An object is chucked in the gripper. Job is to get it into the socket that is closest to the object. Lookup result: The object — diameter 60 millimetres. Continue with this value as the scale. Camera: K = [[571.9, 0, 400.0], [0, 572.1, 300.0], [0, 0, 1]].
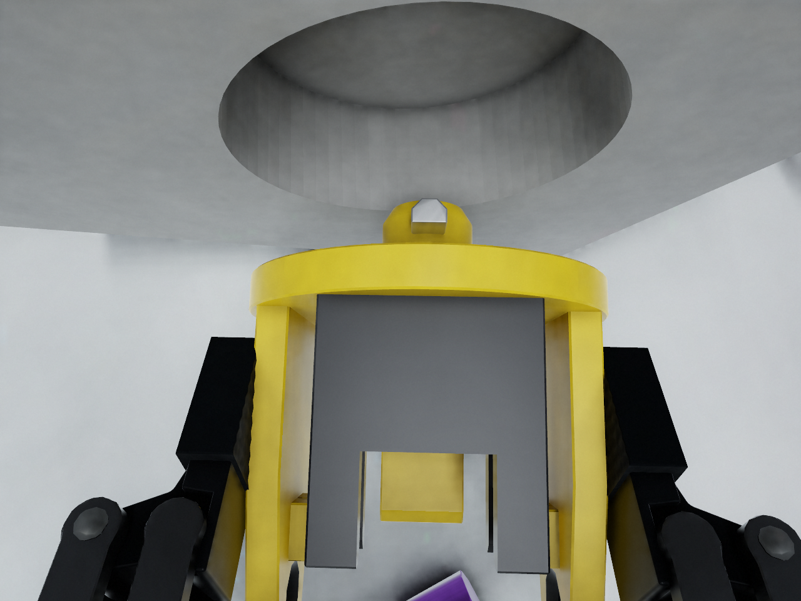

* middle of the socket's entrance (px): (422, 140)
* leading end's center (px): (427, 211)
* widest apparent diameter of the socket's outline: 413 px
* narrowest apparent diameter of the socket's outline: 206 px
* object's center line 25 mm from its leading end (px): (425, 349)
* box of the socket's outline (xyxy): [219, 2, 632, 210]
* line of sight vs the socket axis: 63 degrees
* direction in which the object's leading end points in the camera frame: [0.02, -0.99, 0.17]
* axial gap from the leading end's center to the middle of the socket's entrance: 6 mm
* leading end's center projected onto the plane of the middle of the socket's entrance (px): (425, 177)

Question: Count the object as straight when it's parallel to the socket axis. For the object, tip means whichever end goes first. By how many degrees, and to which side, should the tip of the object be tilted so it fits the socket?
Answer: 4° to the left

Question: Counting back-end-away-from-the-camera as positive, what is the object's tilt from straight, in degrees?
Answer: 2 degrees

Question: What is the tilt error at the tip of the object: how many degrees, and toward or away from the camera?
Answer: 2° toward the camera

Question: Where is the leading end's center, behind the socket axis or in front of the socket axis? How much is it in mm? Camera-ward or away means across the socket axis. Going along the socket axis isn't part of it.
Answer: 14 mm behind

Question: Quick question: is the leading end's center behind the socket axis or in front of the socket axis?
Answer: behind
